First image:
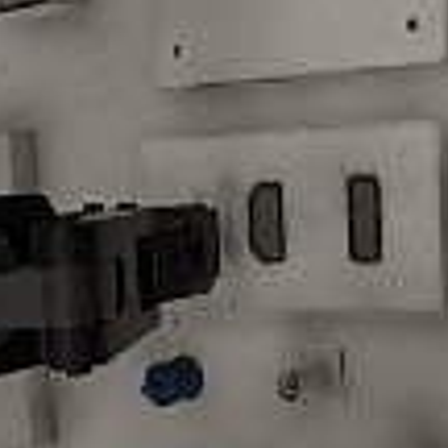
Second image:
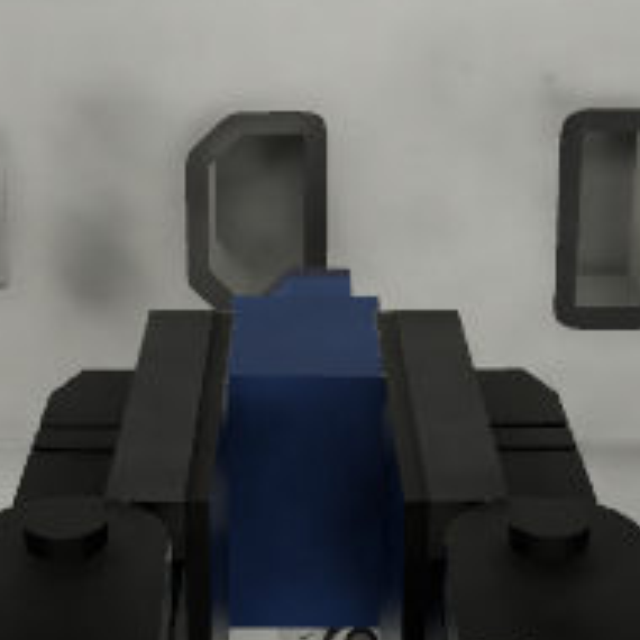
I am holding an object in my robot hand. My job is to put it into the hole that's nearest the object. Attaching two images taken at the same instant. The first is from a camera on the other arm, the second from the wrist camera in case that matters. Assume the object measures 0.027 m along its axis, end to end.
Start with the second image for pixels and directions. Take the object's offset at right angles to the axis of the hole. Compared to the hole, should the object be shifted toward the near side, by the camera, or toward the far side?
Toward the near side, 3 mm.
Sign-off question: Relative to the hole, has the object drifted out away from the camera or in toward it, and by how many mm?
Out away from the camera, 3 mm
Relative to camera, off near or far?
Far
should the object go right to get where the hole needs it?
no
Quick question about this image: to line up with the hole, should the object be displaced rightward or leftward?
It should be displaced leftward.
